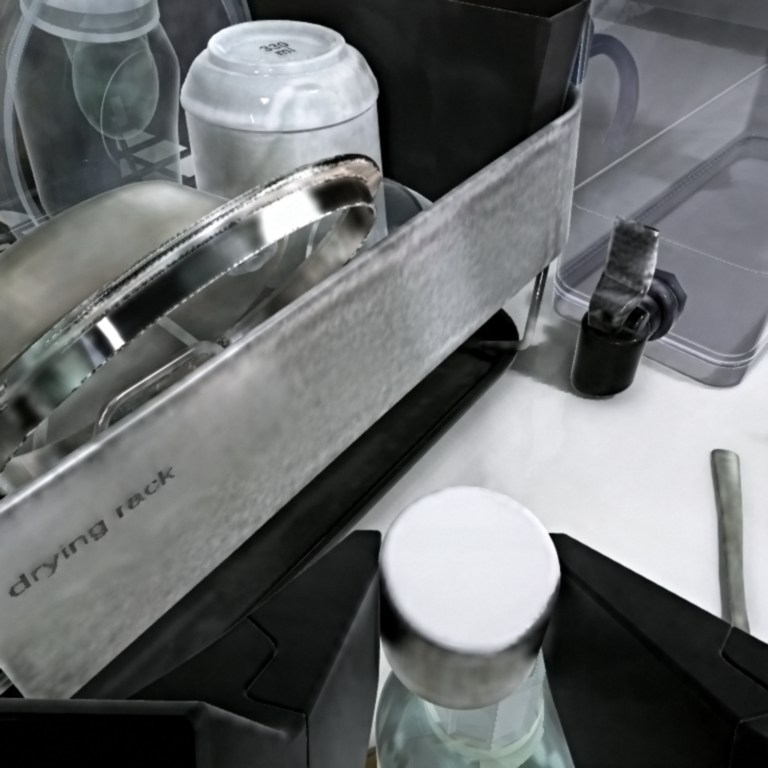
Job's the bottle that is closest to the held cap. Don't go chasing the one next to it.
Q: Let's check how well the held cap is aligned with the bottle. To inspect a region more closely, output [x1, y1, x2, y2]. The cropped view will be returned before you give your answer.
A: [260, 430, 570, 740]
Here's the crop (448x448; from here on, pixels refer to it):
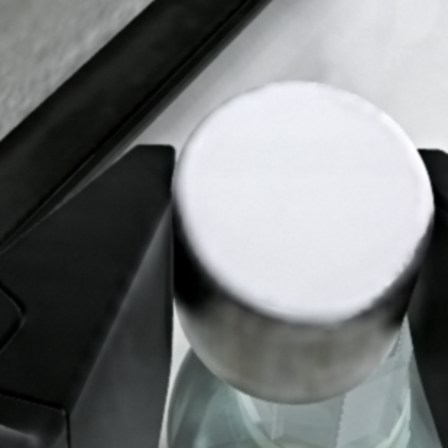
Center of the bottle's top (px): [335, 305]
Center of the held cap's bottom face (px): [287, 285]
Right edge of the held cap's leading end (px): [403, 307]
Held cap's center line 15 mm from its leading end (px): [297, 220]
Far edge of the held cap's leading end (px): [302, 182]
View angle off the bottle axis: 29°
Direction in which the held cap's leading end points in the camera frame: [0.02, 0.65, 0.76]
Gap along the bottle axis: 3.6 mm
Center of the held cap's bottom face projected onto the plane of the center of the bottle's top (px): [286, 304]
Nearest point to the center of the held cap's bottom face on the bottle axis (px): [338, 286]
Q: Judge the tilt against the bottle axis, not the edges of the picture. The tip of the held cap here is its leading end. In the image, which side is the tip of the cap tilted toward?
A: Left
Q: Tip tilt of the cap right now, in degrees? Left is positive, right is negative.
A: +2°
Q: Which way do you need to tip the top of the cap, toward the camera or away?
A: away
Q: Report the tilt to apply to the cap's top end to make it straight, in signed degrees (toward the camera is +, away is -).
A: -7°
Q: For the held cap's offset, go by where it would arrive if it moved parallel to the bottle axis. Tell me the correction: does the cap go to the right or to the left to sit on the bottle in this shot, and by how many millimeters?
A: To the right, 5.0 millimeters
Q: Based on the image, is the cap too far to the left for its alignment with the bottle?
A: Yes
